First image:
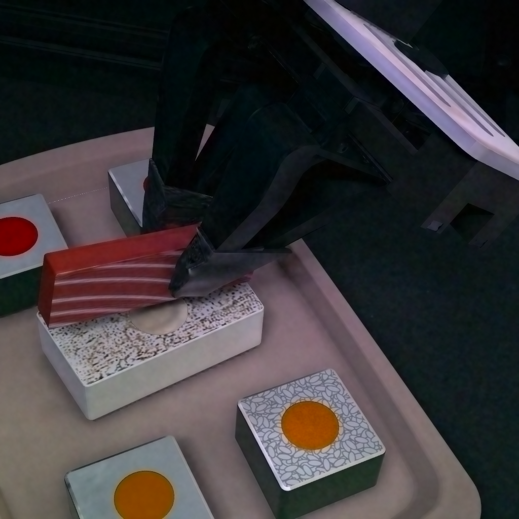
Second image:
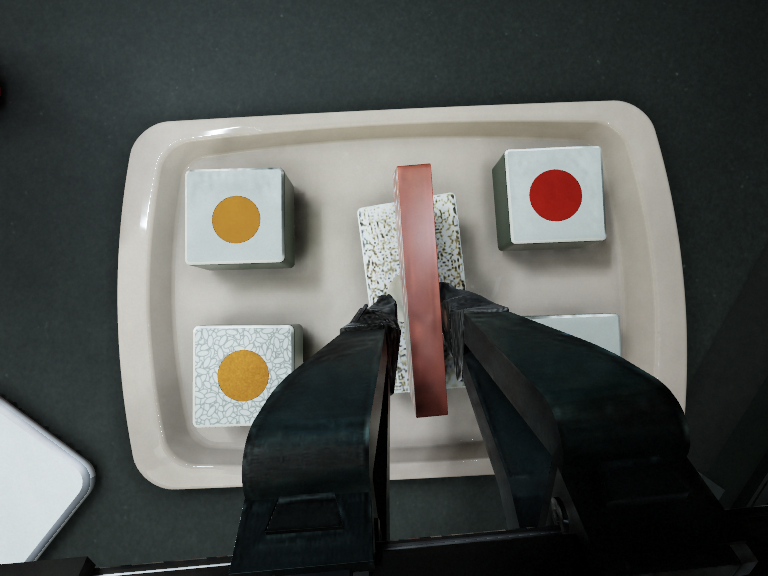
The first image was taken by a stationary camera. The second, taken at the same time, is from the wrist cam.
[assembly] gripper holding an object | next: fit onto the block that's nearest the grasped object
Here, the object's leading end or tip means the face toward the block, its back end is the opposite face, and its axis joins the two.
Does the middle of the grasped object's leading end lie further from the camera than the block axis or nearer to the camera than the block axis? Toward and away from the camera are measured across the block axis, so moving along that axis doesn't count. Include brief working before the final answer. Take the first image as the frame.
Leading end at x=149, y=295, block at x=153, y=310
Gap along the axis ≈ 10.3 mm
Pushed straight on, it lands at x=149, y=314
Its miss has a component of 4.6 px nearer to the camera
Scale that way ≈ 2.21 px/mm
Offset = 4.6 / 2.21 = 2.1 mm
=> nearer
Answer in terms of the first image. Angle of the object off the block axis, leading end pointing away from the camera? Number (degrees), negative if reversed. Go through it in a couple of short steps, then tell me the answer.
If it were straight, the object would be seen about 41° from end-on
It's seen about 46° from end-on
Its back end leans 46 - 41 = 5° further from the camera, so its leading end points nearer to the camera
=> -5
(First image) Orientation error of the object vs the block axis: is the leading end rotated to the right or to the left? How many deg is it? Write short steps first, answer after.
Leading end at x=149, y=295
20 mm back along its center line: x=158, y=252
If it were straight, that would be at x=147, y=255
The difference has a component of 10.8 px to the right
At about 3.09 px/mm, that's 10.8 / 3.09 = 3.5 mm
Its back end leans asin(3.5 / 20) = 10° that way, so its leading end points to the left
=> left, 10 deg
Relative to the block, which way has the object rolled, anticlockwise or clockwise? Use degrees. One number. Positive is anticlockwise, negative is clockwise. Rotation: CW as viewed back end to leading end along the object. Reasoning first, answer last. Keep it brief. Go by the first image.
Across its leading end, its midline runs from x=42, y=319 to x=244, y=273
Matched to the block, that would run from x=43, y=321 to x=243, y=272
So it's rolled about 1° clockwise
=> -1
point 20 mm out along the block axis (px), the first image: x=152, y=271
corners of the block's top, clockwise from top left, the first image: x=35, y=309, x=218, y=241, x=269, y=310, x=78, y=388
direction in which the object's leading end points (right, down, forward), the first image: [-0.22, 0.73, 0.65]
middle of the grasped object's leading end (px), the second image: x=414, y=285
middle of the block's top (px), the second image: x=416, y=292
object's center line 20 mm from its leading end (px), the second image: x=421, y=294
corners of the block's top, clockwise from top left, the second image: x=356, y=202, x=456, y=192, x=478, y=384, x=375, y=396
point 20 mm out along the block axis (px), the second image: x=422, y=289
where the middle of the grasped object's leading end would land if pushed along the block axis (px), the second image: x=412, y=287
